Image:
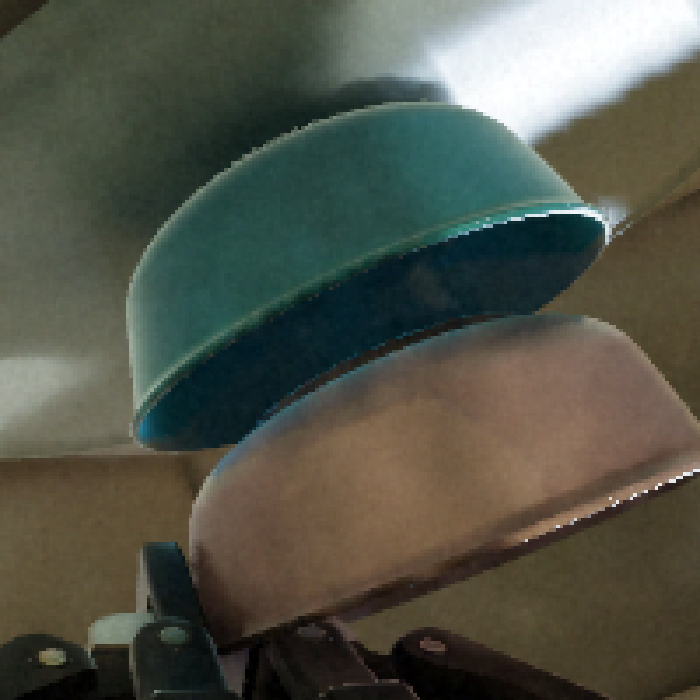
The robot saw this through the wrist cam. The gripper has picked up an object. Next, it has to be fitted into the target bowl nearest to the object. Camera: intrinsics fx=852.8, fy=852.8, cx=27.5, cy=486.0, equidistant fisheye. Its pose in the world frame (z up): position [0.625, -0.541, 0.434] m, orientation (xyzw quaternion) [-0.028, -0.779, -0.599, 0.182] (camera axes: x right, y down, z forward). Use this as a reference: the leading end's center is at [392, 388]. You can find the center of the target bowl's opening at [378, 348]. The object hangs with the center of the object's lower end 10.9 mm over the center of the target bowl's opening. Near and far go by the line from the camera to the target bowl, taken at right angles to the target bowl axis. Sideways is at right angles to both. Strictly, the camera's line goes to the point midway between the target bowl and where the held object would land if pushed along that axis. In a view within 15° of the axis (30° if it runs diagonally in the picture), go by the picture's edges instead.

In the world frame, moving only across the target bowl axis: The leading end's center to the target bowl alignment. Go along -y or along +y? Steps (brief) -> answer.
Move right ≈ 0.8 mm, along [-0.76, -0.65, 0.00]
Move to the far side ≈ 8.6 mm, along [-0.65, 0.76, 0.00]
y: 0.8 × -0.65 + 8.6 × 0.76 = 6.0 mm
So: +y

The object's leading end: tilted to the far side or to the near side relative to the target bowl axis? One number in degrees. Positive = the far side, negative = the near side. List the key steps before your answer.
If it were straight, the object would be seen about 80° from end-on
It's seen about 76° from end-on
Its back end leans 80 - 76 = 4° to the near side, so its leading end points to the far side
So: 4

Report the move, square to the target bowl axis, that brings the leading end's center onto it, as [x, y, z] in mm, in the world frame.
[-6.2, 6.1, 0.0]

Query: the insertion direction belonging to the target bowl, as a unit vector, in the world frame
[0.00, 0.00, -1.00]

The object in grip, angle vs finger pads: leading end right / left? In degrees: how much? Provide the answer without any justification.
Left, 16°

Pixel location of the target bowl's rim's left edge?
[156, 449]

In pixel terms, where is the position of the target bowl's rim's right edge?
[599, 245]

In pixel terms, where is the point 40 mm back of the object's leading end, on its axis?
[462, 572]

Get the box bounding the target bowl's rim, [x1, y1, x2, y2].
[140, 212, 602, 451]

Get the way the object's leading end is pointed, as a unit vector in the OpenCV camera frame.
[-0.27, -0.92, 0.28]

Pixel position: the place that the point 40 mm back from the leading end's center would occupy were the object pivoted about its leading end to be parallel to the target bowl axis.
[465, 571]

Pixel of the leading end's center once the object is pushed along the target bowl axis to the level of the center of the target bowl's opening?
[371, 341]

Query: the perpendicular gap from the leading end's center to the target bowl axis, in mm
8.7 mm
